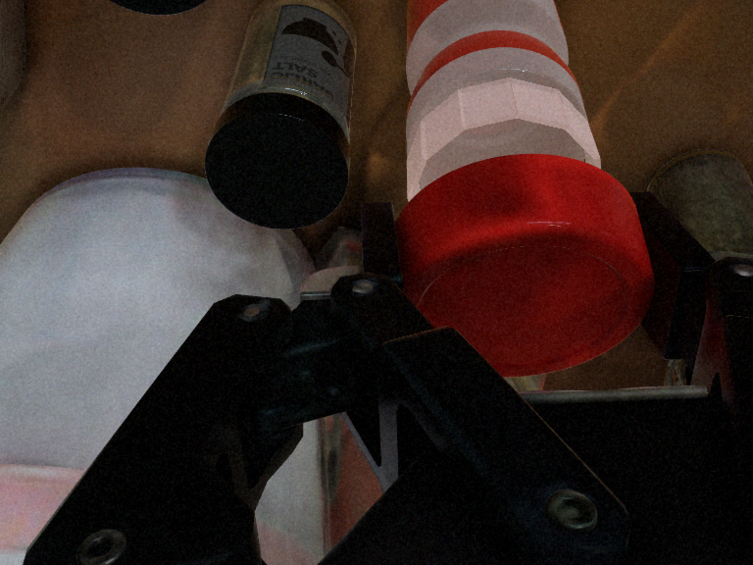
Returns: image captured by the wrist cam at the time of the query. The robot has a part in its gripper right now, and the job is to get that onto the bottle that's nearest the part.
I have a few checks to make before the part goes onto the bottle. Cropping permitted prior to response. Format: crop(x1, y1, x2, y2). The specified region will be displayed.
crop(270, 50, 700, 480)
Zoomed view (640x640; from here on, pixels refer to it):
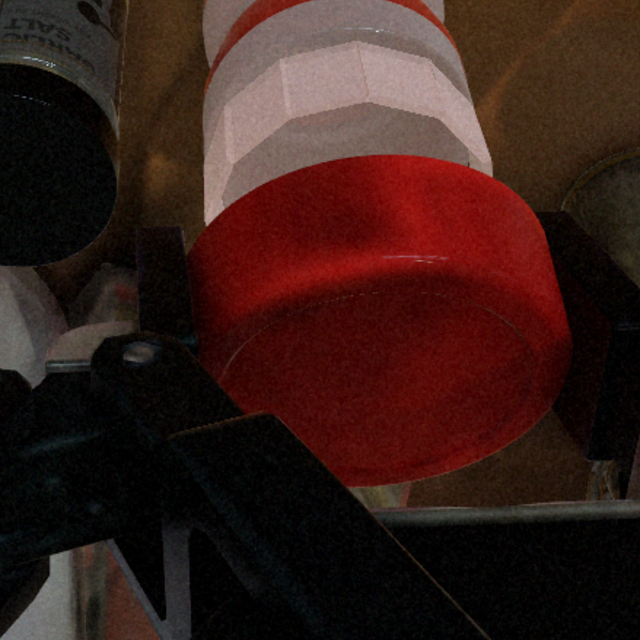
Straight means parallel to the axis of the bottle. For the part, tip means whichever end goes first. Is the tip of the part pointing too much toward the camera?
Yes
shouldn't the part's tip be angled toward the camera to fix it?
no
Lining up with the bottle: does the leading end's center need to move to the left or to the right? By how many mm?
Right, 0.4 mm
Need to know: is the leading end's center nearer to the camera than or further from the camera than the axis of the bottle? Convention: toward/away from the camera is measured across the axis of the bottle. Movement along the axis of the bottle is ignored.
Nearer
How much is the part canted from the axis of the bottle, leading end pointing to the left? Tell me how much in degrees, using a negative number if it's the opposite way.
-1.3
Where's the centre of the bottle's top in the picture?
(349, 220)
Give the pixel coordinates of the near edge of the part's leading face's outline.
(335, 156)
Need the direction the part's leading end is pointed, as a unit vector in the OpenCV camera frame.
[0.01, -0.79, 0.62]
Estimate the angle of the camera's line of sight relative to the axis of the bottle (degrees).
39.3 degrees
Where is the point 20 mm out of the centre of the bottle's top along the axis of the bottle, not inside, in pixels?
(364, 301)
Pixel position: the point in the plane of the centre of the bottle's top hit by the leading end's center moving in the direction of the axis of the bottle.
(344, 202)
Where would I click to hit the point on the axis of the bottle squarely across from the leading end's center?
(364, 307)
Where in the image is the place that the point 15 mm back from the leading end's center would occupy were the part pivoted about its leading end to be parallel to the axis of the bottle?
(371, 360)
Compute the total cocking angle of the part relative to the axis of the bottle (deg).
6.8 degrees
